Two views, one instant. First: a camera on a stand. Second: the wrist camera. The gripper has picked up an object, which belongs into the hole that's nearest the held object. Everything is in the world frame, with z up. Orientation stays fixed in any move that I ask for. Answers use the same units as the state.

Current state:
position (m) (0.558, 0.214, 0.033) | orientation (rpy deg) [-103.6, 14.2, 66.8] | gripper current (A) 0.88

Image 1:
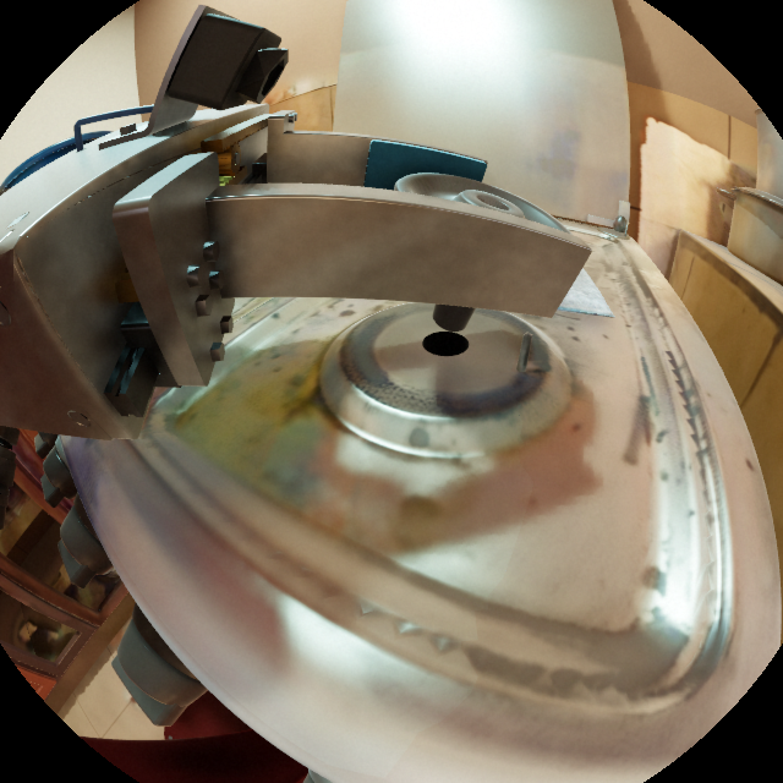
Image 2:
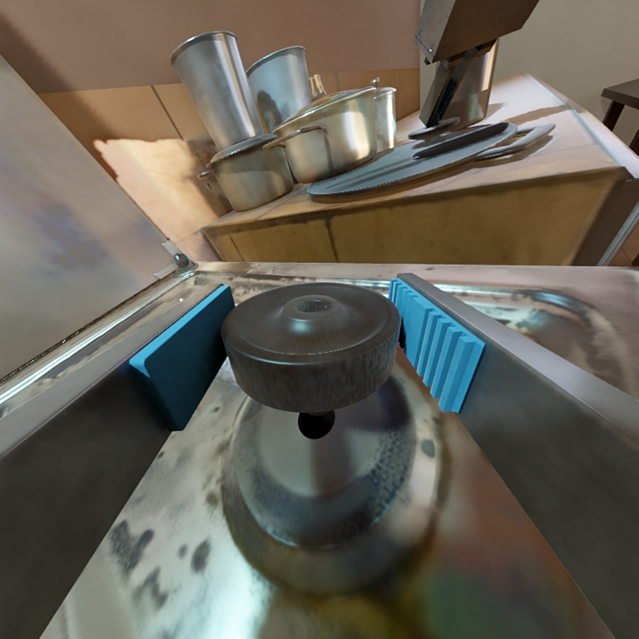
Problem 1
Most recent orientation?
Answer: [-103.6, 14.2, 66.8]
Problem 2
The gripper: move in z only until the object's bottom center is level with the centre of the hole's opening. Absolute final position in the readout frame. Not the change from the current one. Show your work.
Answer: Now at (0.558, 0.214, 0.033)
Move by (0.000, 0.000, -0.014)
x: 0.558 + 0.000 = 0.558
y: 0.214 + 0.000 = 0.214
z: 0.033 - 0.014 = 0.019
Final answer: (0.558, 0.214, 0.019)
